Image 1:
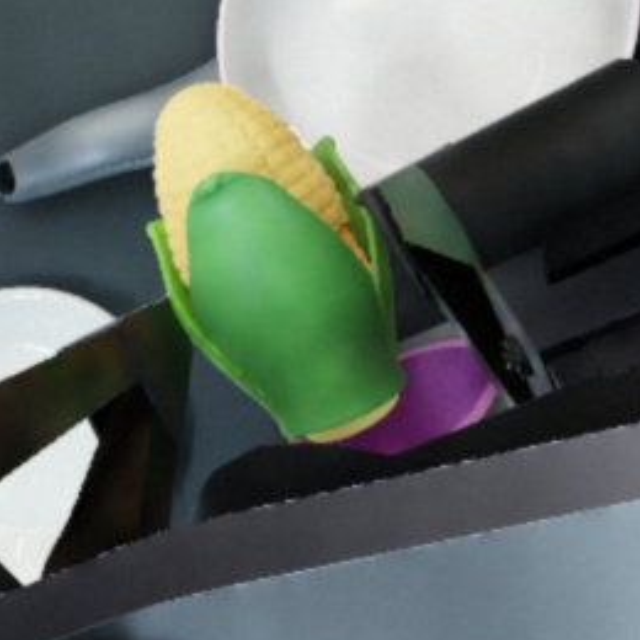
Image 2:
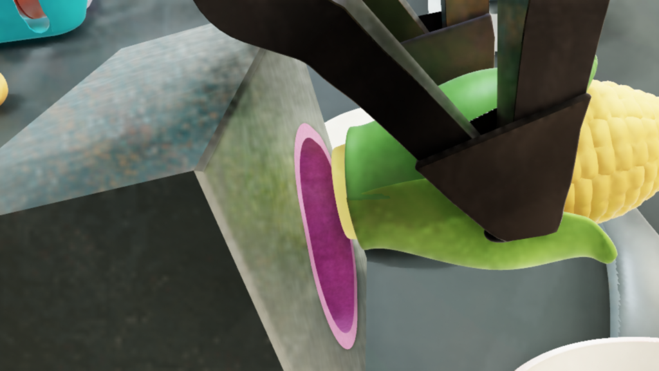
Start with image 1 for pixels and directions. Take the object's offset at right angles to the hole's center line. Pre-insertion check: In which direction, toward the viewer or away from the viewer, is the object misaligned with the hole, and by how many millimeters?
Toward the viewer, 3.1 mm
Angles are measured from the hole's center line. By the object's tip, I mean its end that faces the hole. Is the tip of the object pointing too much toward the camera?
Yes
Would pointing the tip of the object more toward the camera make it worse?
Yes
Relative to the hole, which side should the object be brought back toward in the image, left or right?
Right
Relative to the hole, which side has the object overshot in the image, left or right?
Left
